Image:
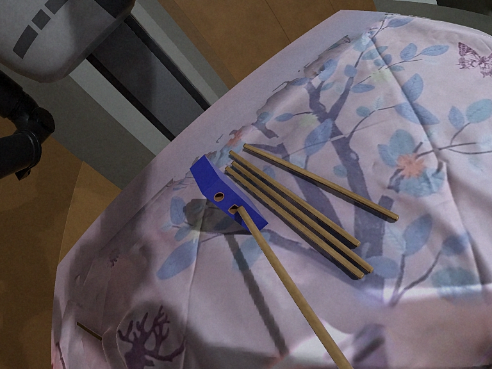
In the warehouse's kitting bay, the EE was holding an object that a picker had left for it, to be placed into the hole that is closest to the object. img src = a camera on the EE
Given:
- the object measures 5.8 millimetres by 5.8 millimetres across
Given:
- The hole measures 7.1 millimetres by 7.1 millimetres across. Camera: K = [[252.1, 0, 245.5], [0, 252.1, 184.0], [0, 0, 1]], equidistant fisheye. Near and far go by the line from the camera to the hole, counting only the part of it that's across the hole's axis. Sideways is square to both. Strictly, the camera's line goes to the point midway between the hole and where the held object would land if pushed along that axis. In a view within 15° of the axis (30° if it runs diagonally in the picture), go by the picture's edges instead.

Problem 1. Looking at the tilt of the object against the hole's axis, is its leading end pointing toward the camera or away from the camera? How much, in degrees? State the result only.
Away, 4°
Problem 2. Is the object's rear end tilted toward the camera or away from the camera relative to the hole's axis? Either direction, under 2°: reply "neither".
Toward
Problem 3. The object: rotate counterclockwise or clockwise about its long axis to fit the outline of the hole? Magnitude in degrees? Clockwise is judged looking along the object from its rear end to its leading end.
Hard to tell from this view: somewhere between 17° clockwise and 30° counterclockwise. A closer look or another angle would help.
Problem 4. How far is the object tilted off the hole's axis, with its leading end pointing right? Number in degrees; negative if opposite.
1
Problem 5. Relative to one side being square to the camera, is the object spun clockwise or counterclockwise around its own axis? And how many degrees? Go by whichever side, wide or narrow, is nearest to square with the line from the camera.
Can't tell exactly from this view: probably between 4° clockwise and 43° counterclockwise. I'd look again from closer, or from another side.
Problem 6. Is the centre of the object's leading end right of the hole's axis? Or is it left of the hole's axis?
Right
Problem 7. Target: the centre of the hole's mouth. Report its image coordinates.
(233,209)
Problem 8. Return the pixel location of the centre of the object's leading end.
(240,208)
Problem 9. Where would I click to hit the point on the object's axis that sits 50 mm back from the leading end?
(265,247)
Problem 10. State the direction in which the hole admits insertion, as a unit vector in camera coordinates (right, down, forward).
[-0.41, -0.51, 0.76]
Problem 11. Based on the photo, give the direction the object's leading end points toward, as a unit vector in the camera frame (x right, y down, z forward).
[-0.36, -0.47, 0.81]
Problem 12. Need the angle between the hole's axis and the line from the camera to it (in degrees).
44°
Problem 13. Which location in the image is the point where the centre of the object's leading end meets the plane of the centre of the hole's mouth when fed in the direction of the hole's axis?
(238,206)
